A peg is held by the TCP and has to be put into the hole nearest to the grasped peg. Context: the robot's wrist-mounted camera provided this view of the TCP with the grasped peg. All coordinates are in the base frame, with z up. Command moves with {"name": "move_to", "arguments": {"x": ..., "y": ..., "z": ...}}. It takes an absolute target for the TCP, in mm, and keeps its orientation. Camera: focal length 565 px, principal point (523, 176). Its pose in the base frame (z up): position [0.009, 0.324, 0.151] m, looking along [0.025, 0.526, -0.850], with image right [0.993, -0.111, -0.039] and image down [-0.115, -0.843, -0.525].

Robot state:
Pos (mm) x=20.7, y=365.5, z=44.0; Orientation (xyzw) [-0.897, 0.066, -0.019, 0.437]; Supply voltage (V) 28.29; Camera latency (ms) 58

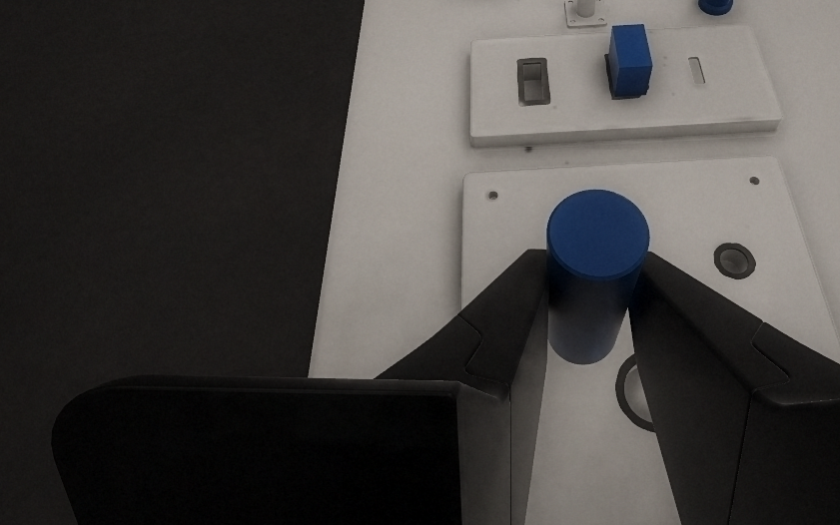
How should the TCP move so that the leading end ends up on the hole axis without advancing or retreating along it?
{"name": "move_to", "arguments": {"x": 42.2, "y": 357.2, "z": 44.0}}
